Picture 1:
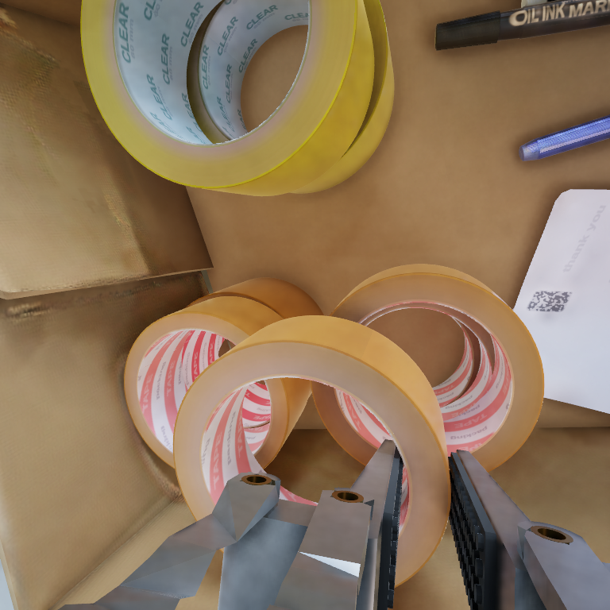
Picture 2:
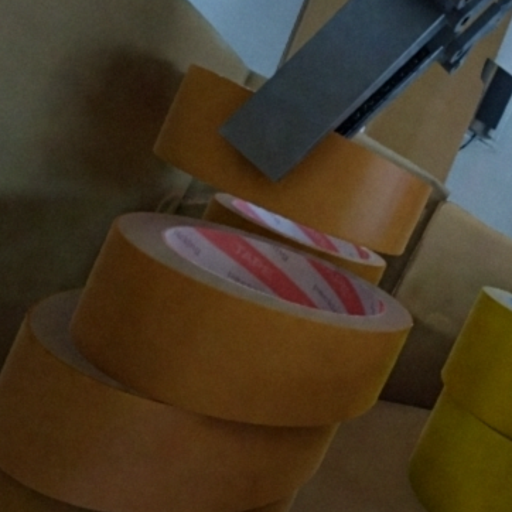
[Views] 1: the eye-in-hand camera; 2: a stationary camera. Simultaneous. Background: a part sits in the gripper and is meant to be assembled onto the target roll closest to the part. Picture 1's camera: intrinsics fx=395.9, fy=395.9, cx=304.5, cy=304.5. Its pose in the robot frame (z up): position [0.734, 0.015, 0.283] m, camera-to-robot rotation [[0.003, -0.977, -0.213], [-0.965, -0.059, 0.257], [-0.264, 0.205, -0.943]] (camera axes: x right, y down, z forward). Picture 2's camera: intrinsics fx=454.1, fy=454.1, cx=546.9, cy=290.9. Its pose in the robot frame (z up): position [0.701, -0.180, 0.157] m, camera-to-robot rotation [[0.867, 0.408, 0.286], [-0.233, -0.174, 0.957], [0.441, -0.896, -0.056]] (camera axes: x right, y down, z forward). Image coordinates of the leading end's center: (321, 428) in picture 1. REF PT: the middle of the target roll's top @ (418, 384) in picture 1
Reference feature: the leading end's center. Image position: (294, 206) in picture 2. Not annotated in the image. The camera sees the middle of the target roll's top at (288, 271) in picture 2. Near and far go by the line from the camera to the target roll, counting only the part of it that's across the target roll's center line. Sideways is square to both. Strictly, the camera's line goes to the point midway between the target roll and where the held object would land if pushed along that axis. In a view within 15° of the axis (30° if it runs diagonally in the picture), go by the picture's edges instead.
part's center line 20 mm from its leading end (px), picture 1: (309, 453)
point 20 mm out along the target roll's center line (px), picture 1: (418, 404)
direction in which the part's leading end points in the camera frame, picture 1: [0.27, -0.20, 0.94]
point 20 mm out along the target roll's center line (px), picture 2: (309, 223)
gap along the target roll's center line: 18.8 mm
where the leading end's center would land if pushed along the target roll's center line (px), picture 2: (277, 244)
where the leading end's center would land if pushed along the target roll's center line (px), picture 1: (330, 408)
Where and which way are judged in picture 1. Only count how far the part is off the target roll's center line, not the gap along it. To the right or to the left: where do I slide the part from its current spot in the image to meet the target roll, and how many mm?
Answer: To the right, 35.9 mm
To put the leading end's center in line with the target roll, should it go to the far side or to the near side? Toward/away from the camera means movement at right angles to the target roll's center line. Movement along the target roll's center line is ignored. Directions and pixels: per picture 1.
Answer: near side
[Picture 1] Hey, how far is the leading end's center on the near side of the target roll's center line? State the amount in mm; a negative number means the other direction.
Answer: -23.6
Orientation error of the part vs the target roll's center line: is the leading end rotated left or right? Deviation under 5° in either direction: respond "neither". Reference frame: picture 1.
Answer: neither
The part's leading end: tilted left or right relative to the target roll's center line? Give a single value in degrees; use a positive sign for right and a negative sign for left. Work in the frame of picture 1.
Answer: 0
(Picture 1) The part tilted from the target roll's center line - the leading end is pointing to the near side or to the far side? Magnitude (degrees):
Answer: 0°
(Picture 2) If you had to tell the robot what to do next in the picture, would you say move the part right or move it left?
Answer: I'd say move it right.
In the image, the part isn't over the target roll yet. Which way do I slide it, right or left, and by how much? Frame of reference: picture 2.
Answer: Right, 7.7 mm
